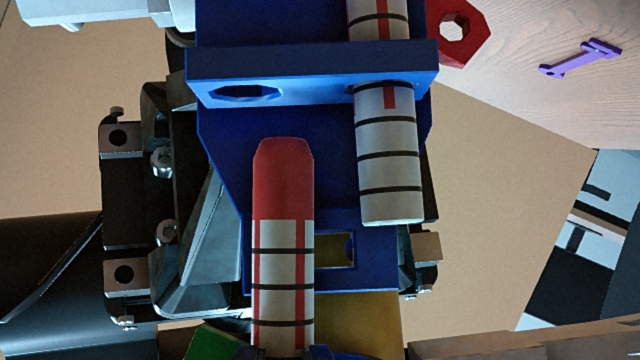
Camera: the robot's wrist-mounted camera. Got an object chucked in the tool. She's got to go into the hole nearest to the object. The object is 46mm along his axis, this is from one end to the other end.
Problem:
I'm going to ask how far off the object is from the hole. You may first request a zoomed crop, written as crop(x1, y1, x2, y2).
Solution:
crop(120, 30, 450, 360)
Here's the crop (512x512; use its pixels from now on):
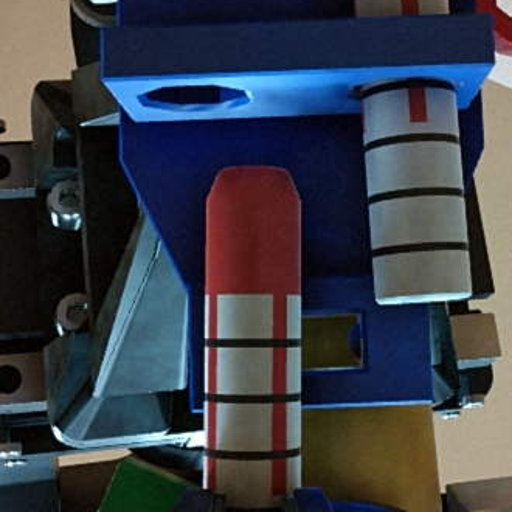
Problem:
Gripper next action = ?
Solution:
Tilt the object's tail end 3° to the right, pivoting on its leading end. Shift the object 0.005 m to the left. Then push it straight in.
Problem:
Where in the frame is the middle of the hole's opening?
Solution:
[195, 98]
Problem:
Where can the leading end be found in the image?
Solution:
[254, 170]
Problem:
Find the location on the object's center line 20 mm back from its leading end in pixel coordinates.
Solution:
[252, 381]
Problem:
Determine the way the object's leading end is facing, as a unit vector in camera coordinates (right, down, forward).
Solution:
[0.00, -1.00, 0.09]
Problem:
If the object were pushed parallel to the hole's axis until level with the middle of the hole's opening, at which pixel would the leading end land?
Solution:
[250, 96]
